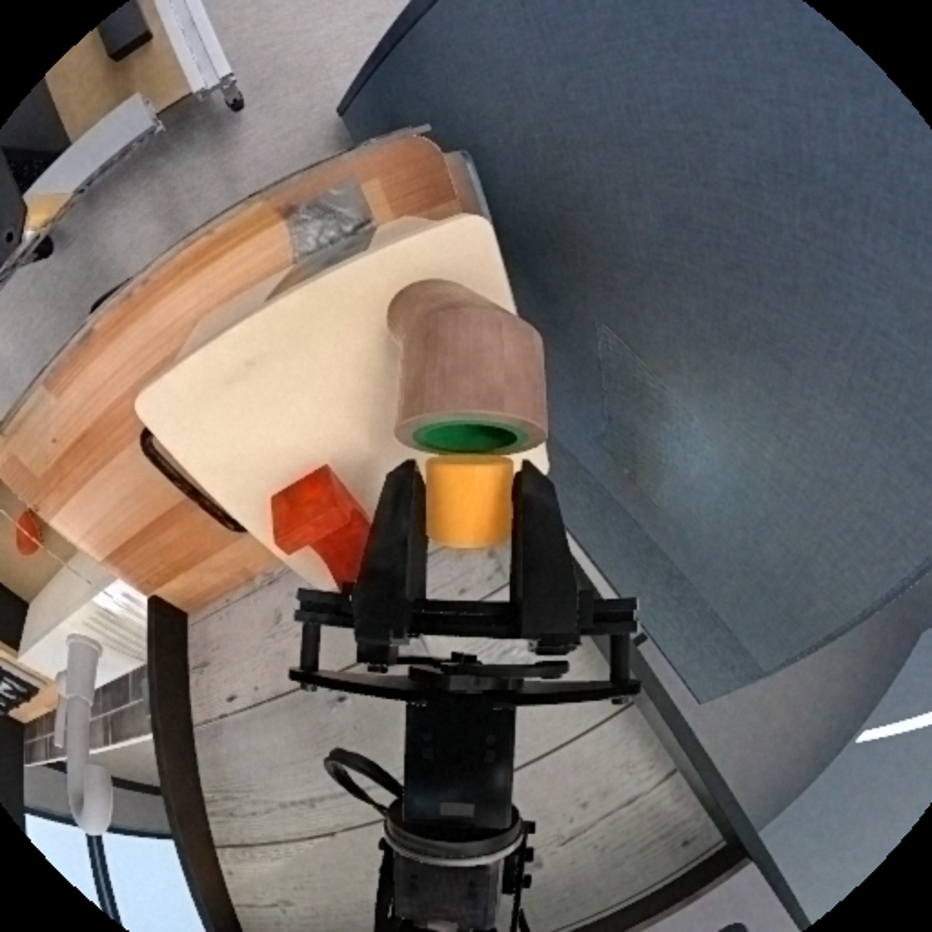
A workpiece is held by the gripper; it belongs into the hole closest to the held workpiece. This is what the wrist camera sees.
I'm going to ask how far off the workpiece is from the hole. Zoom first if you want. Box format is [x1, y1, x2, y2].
[390, 380, 580, 570]
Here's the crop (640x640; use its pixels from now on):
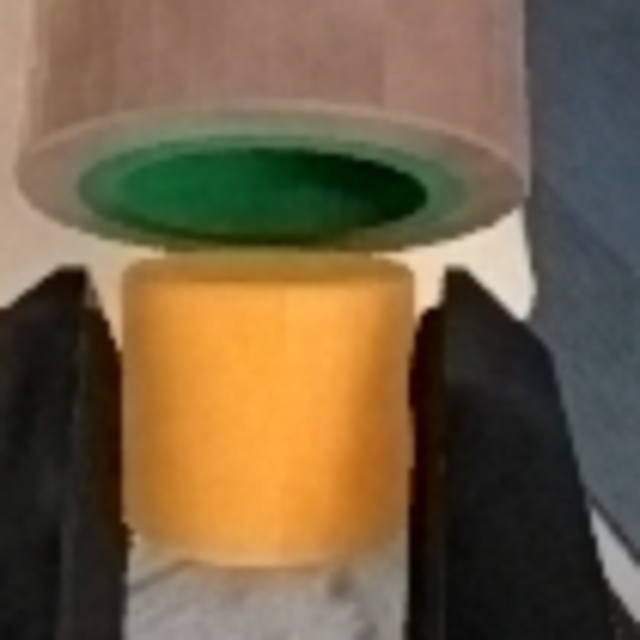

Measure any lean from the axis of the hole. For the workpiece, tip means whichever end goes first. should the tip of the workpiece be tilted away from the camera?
yes

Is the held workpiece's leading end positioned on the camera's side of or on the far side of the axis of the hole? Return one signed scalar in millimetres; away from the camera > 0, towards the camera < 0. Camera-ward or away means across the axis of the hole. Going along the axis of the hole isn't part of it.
4.8

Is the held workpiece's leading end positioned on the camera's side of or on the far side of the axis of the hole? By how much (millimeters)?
4.8 mm to the far side
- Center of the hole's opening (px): (271, 198)
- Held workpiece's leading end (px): (267, 262)
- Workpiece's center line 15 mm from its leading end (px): (267, 422)
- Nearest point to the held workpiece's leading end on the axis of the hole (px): (270, 250)
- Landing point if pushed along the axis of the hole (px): (268, 212)
